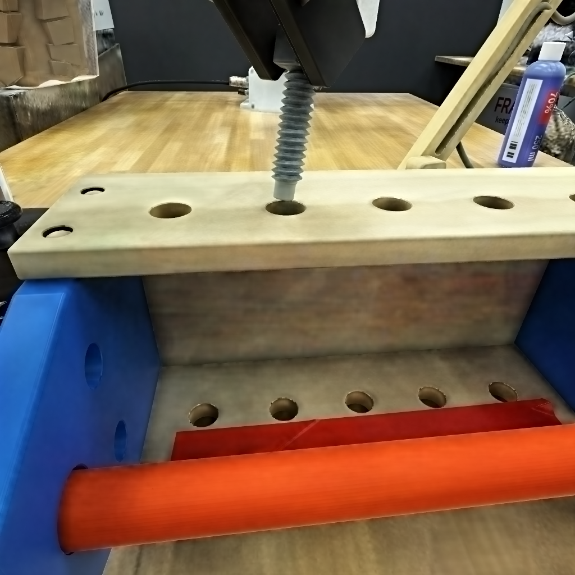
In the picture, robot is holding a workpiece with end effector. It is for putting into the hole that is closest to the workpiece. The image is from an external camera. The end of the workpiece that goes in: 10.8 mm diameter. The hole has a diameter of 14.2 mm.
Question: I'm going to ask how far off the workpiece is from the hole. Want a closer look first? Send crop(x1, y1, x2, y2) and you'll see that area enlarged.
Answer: crop(200, 100, 400, 300)
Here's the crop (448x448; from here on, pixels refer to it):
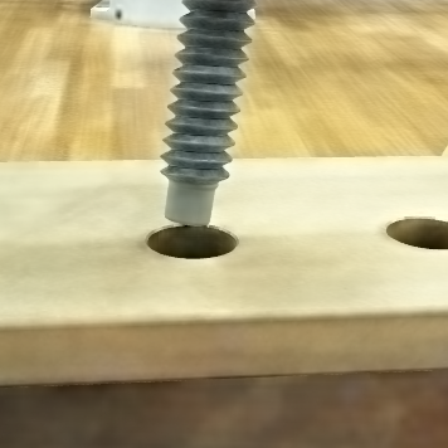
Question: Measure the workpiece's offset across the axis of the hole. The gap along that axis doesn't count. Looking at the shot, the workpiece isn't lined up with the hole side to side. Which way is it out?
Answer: Left
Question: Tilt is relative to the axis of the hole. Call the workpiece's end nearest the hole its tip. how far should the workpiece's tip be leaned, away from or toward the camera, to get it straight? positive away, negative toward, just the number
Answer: +11°
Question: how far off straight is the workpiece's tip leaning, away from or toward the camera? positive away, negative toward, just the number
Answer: -11°
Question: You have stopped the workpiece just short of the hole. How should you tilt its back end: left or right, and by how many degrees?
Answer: Left, 8°
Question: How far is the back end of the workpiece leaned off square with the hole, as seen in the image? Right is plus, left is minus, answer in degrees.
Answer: 8°
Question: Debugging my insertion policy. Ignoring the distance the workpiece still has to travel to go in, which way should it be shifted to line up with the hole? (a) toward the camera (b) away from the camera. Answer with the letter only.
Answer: b
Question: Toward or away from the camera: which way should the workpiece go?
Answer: Away from the camera
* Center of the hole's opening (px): [192, 240]
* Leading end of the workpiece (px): [186, 221]
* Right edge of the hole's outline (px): [236, 241]
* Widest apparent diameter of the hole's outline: 88 px
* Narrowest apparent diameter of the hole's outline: 34 px
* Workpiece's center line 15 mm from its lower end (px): [201, 122]
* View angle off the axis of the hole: 68°
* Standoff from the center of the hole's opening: 0.37 cm
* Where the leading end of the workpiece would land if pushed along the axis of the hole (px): [186, 244]
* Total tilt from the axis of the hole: 14°
